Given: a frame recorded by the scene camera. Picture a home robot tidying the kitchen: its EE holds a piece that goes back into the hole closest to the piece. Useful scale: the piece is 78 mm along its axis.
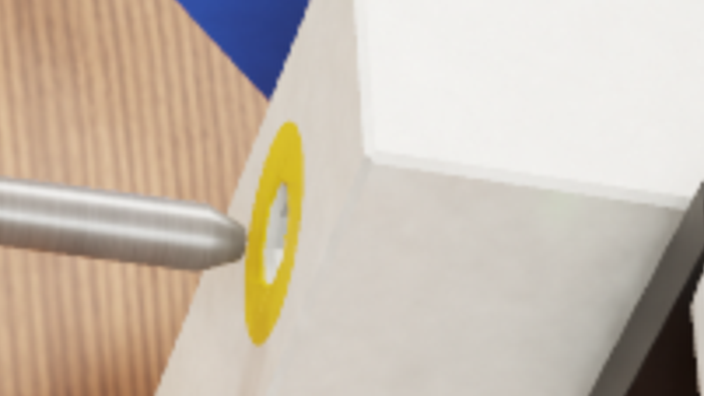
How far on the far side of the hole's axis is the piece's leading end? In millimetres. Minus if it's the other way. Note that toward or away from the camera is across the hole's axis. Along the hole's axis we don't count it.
-1.3
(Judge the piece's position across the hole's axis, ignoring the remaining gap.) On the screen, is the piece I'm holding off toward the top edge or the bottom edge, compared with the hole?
bottom
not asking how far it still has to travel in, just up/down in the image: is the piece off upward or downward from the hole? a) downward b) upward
a
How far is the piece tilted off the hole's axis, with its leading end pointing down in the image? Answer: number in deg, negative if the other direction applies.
-0.6
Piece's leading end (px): (242, 243)
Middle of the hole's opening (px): (273, 233)
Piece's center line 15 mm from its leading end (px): (115, 226)
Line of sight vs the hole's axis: 77.2 degrees
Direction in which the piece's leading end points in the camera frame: [0.98, 0.12, 0.17]
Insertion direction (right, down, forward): [0.98, 0.14, 0.14]
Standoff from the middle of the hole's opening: 3.7 mm
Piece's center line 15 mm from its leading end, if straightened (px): (115, 224)
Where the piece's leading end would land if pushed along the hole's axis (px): (274, 247)
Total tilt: 1.7 degrees
